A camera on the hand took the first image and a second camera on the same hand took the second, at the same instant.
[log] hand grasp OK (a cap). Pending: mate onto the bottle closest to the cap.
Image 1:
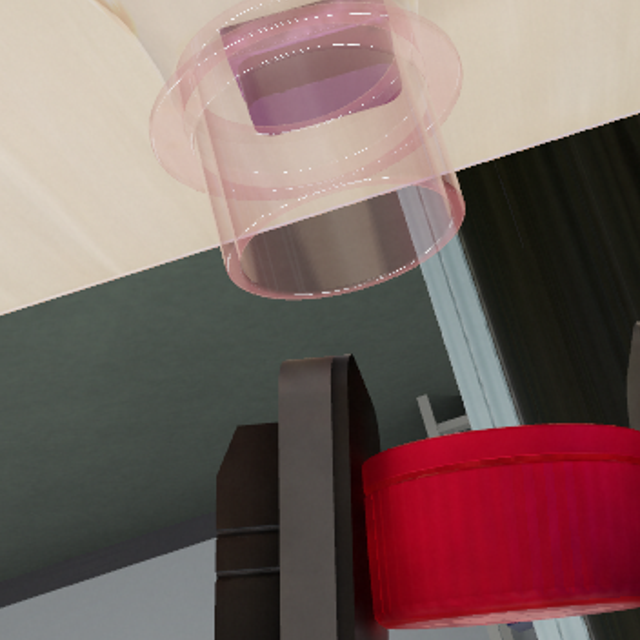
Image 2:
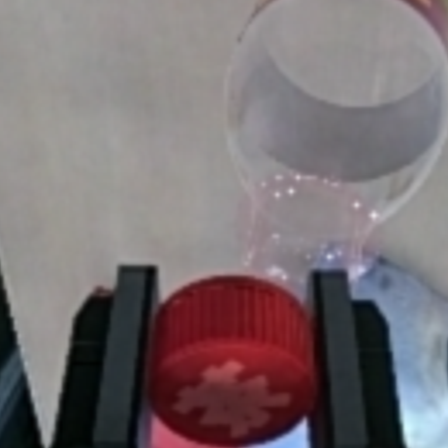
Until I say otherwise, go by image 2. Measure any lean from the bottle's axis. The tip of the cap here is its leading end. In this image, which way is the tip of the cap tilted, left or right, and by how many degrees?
Left, 11.4 degrees

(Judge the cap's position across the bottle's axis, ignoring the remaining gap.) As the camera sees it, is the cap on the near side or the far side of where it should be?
the near side

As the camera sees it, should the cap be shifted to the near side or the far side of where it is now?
the far side

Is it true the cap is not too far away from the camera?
Yes

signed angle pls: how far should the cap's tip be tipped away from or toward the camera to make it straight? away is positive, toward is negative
-4.1°

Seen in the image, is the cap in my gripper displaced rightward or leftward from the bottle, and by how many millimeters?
Leftward, 9.6 mm
